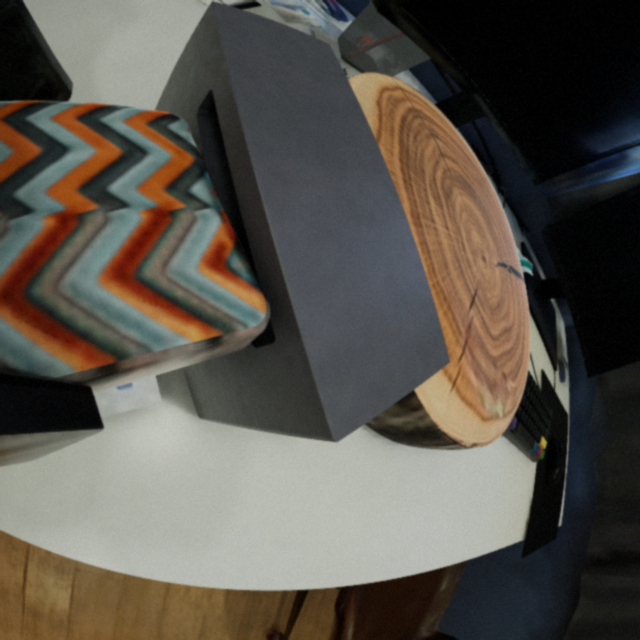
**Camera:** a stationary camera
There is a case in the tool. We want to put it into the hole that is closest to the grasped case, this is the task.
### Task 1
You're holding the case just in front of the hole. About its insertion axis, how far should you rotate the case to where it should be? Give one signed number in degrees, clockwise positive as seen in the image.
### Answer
+14°
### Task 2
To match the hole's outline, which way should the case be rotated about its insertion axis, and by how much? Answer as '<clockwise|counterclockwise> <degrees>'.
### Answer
clockwise 14
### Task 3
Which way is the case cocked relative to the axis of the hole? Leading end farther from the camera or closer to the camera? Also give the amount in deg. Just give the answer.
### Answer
farther, 6°
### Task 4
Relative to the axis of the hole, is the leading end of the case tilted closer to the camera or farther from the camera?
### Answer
farther
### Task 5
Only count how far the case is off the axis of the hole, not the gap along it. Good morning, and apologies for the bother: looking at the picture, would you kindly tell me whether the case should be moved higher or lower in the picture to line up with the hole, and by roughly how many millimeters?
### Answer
Higher, by 1 mm
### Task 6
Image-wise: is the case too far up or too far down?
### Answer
Too far down
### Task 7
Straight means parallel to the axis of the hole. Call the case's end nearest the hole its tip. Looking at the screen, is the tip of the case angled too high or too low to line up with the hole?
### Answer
Too low
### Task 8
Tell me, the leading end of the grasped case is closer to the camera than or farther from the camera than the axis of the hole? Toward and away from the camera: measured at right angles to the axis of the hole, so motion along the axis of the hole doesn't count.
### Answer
farther
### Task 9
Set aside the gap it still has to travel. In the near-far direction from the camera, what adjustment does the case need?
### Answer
Move it nearer the camera.
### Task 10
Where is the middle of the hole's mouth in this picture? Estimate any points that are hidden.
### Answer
(225, 203)
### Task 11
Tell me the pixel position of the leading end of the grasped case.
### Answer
(211, 208)
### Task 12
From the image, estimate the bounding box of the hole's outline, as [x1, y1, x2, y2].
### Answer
[196, 87, 277, 349]
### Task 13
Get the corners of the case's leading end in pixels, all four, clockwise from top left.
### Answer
(187, 117), (278, 314), (252, 336), (173, 144)
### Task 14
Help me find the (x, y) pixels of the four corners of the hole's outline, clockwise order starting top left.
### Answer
(211, 87), (277, 342), (252, 349), (196, 112)
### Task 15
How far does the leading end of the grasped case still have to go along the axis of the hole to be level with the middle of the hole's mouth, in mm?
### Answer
3 mm
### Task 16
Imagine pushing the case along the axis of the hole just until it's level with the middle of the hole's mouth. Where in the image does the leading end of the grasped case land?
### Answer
(221, 207)
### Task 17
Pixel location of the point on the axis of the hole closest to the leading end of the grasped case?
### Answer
(215, 203)
